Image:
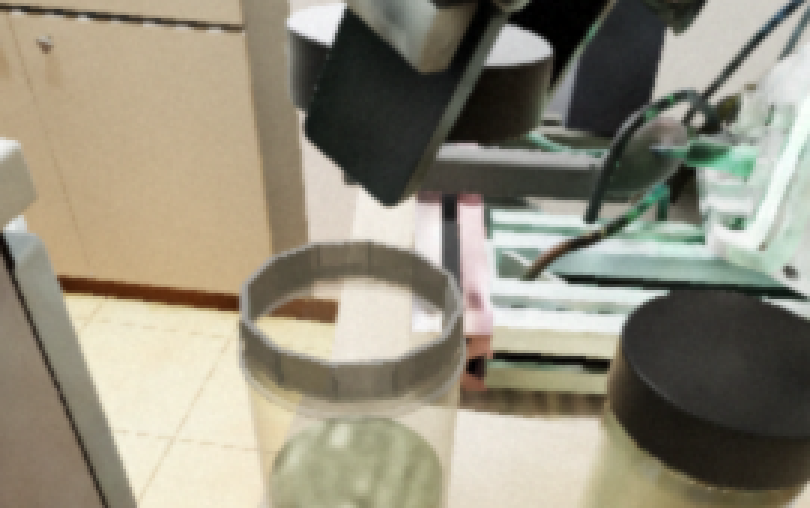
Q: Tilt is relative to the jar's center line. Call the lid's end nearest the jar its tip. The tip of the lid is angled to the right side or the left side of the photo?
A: It is angled to the left side.
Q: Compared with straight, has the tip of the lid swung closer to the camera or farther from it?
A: closer
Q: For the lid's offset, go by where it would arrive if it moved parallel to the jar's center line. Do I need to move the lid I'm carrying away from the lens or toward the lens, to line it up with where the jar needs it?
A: I need to move it toward the lens.
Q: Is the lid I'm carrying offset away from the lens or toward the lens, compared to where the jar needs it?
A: It's offset away from the lens.
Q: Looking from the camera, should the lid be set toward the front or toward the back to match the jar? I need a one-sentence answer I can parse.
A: It should be set toward the front.
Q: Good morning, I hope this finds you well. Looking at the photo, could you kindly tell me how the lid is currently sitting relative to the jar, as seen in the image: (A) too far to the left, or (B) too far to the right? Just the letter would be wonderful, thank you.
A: B
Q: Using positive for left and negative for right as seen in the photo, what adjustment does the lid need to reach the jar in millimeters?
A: +12.1 mm
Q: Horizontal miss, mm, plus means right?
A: 12.1 mm
